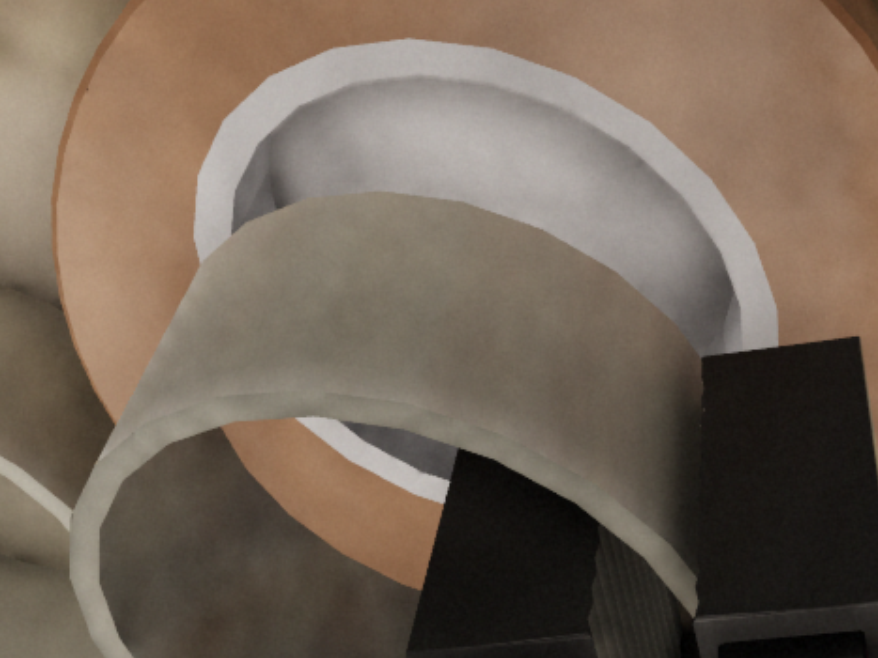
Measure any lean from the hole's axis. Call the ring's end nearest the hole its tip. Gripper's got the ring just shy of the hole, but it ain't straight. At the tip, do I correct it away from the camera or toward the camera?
Away

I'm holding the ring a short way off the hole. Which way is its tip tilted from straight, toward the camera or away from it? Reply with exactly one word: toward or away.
toward

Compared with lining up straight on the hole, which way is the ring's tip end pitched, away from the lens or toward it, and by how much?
Toward the lens, 2°
